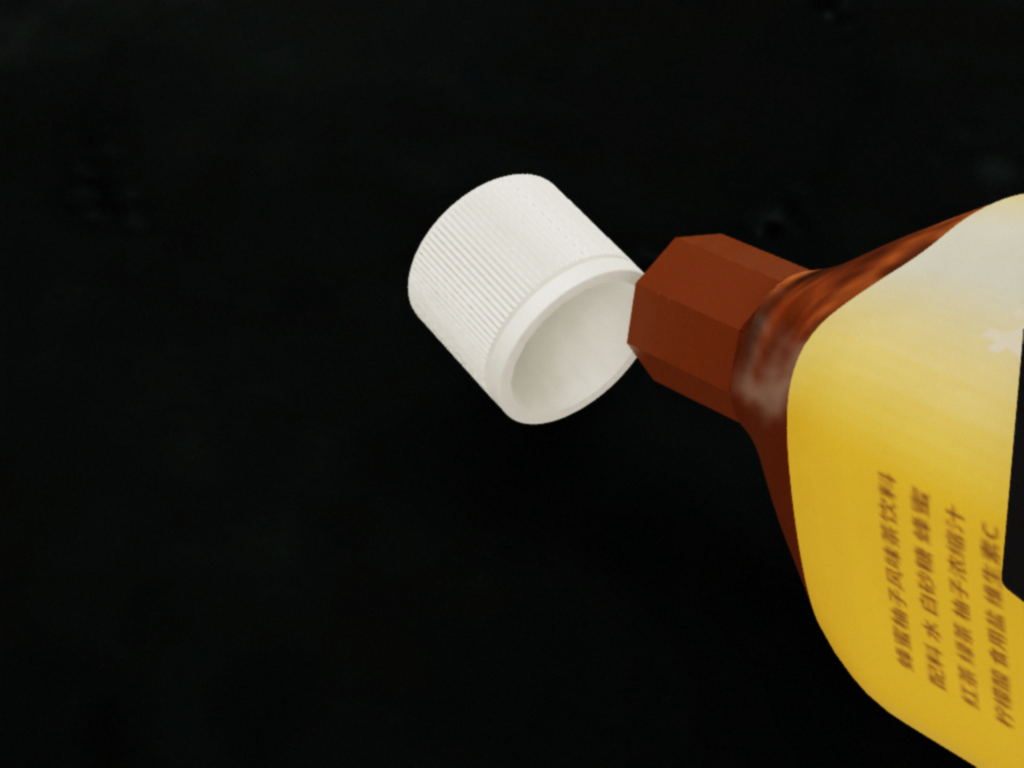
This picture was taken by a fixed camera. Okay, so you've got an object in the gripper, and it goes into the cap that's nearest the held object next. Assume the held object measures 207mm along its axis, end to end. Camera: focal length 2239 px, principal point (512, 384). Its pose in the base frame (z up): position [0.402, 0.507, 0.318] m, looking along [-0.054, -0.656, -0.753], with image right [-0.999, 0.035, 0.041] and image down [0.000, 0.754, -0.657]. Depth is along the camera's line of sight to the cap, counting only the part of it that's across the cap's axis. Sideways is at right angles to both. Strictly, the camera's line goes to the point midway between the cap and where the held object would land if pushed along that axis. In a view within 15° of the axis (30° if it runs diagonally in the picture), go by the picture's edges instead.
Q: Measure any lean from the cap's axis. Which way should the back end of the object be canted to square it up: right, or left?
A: It should be canted left.
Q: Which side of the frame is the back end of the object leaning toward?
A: Right
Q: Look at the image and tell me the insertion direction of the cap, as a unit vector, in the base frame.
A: [0.55, -0.84, -0.01]
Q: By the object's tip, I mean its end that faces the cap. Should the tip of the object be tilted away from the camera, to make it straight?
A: No
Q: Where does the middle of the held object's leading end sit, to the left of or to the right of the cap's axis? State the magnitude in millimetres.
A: 15.5 mm right
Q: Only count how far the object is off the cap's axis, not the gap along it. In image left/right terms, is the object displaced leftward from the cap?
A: No
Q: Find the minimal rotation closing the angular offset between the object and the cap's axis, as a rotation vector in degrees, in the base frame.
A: [-17, -11, -4]
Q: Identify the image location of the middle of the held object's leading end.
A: (687, 306)
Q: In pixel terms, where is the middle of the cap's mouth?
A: (579, 348)
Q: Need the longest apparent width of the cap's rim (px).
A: 168
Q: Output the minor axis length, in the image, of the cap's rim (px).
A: 88
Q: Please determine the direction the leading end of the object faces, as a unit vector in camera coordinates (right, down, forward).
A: [-0.61, -0.32, 0.72]
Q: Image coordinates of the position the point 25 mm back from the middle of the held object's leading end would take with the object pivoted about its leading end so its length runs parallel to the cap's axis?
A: (797, 414)
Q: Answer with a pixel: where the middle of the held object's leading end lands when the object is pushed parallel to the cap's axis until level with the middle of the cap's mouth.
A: (657, 278)
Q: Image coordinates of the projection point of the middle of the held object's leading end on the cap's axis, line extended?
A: (608, 378)
